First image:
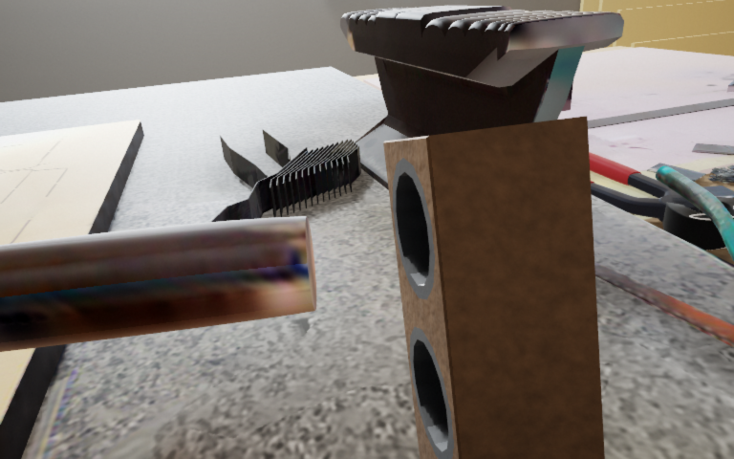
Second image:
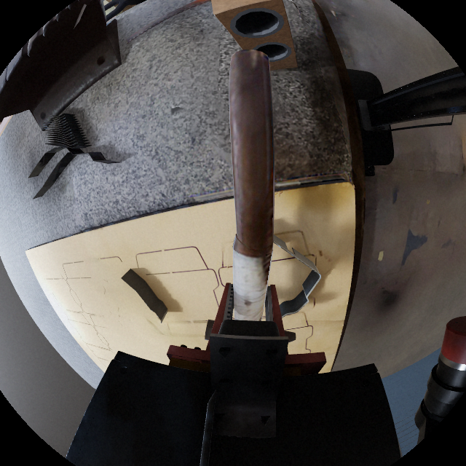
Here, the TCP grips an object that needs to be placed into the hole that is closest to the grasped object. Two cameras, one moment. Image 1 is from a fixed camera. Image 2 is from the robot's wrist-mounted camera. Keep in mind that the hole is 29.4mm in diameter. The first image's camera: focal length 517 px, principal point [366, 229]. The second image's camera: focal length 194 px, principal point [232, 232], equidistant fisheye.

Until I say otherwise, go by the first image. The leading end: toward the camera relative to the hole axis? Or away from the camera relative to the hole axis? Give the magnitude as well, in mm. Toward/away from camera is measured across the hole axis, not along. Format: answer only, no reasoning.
away, 12 mm
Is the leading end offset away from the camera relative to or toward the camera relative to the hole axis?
away
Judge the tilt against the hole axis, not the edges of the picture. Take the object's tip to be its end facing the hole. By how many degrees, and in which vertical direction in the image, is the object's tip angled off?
3° down
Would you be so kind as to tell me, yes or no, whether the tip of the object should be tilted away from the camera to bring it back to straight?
Yes
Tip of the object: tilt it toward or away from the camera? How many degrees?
Away, 6°
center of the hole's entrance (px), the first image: [411, 229]
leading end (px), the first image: [312, 263]
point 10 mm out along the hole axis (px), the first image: [372, 235]
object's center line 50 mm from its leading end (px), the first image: [122, 283]
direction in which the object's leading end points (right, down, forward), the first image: [0.99, -0.10, 0.07]
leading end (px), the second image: [249, 58]
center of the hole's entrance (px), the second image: [257, 24]
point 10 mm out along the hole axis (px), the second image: [259, 33]
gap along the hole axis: 25 mm
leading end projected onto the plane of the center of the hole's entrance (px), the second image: [244, 32]
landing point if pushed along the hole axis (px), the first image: [402, 248]
